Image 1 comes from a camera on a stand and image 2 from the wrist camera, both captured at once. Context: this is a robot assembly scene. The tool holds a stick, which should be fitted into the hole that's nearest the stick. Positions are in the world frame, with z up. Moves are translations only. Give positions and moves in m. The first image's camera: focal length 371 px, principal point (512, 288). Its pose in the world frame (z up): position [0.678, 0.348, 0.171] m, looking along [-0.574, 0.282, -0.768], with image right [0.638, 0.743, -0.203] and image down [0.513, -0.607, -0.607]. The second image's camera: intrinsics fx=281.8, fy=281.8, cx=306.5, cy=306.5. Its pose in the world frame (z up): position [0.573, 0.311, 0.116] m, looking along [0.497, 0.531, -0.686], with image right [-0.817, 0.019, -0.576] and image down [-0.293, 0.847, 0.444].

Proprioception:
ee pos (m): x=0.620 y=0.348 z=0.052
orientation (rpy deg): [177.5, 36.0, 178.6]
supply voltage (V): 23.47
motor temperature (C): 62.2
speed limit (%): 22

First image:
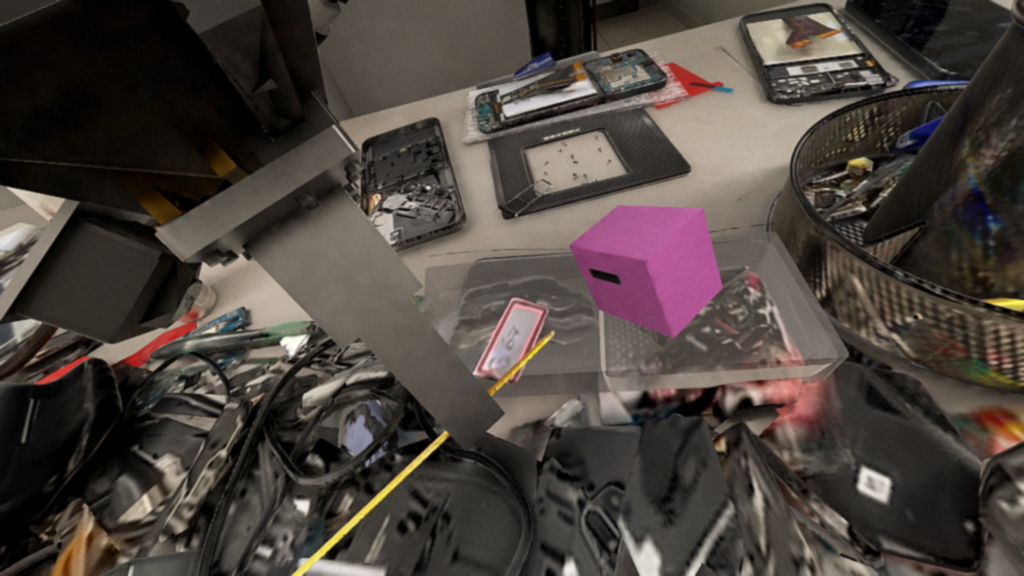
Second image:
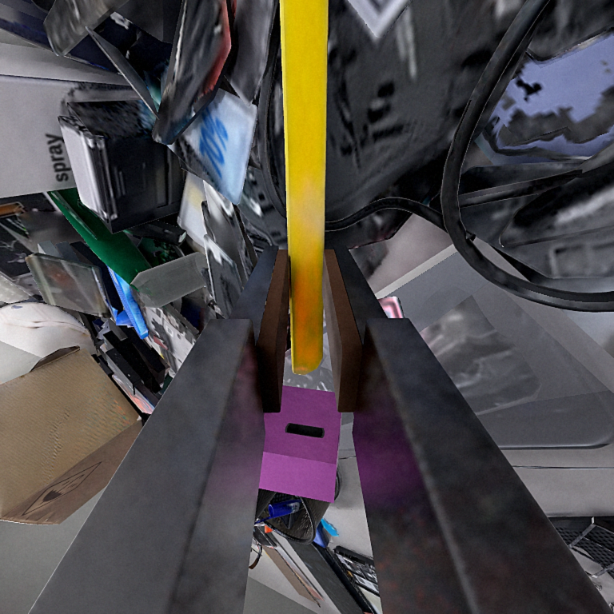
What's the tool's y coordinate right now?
0.348

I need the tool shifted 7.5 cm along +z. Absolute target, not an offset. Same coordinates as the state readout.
x=0.620 y=0.348 z=0.127
